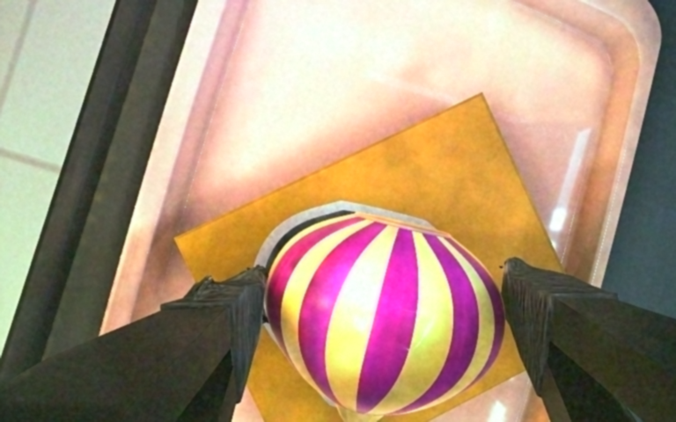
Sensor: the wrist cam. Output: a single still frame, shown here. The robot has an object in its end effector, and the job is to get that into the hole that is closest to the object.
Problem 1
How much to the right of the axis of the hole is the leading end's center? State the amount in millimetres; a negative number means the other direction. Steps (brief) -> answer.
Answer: Leading end at (381, 308), hole at (365, 295)
Gap along the axis ≈ 25.5 mm
Pushed straight in, it lands at (366, 294)
Its miss has a component of 1.2 px to the right
Scale that way ≈ 3.51 px/mm
Offset = 1.2 / 3.51 = 0.3 mm
Final answer: +0.3
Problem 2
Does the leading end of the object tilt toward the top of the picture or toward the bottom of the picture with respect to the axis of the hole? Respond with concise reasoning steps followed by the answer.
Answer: Leading end at (381, 308)
30 mm back along its center line: (391, 340)
If it were straight, that would be at (408, 333)
The difference has a component of 6.8 px toward the bottom of the picture
At about 5.13 px/mm, that's 6.8 / 5.13 = 1.3 mm
Its tail end leans asin(1.3 / 30) = 2° that way, so its leading end points toward the top of the picture
Final answer: up
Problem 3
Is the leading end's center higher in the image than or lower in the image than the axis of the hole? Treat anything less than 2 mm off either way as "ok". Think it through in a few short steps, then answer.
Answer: Leading end at (381, 308), hole at (365, 295)
Gap along the axis ≈ 25.5 mm
Pushed straight in, it lands at (366, 294)
Its miss has a component of 1.1 px toward the top of the picture
Scale that way ≈ 3.54 px/mm
Offset = 1.1 / 3.54 = 0.3 mm
Final answer: ok
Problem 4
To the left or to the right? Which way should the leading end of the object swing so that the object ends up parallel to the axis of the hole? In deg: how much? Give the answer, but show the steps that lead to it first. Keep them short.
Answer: Leading end at (381, 308)
30 mm back along its center line: (391, 340)
If it were straight, that would be at (408, 333)
The difference has a component of 17.4 px to the left
At about 5.07 px/mm, that's 17.4 / 5.07 = 3.4 mm
Its tail end leans asin(3.4 / 30) = 7° that way, so its leading end points to the right
Final answer: 7 degrees left
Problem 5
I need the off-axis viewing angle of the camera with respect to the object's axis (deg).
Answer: 12
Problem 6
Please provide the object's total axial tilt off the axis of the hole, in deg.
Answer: 7
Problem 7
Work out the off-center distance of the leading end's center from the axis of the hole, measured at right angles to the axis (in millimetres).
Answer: 0.5
